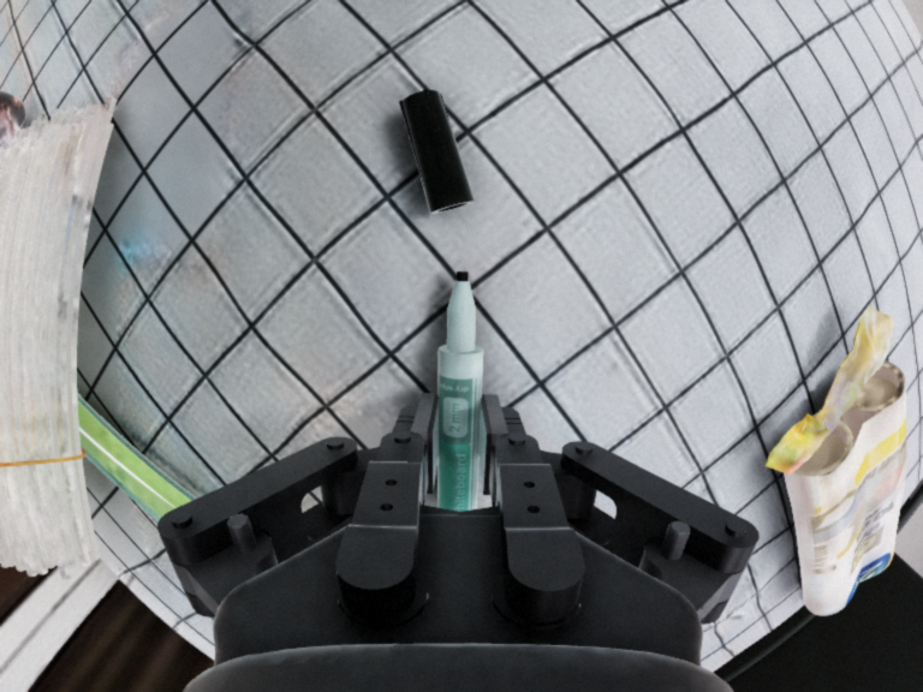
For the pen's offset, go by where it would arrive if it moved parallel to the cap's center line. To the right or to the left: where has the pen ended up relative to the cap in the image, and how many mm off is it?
To the left, 2.7 mm
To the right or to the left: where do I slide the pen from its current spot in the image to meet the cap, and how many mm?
To the right, 2.7 mm
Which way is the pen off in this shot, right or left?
It's off to the left.
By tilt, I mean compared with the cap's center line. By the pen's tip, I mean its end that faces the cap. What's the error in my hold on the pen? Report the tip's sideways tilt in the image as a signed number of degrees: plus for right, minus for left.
16.8°
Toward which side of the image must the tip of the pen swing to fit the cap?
Left
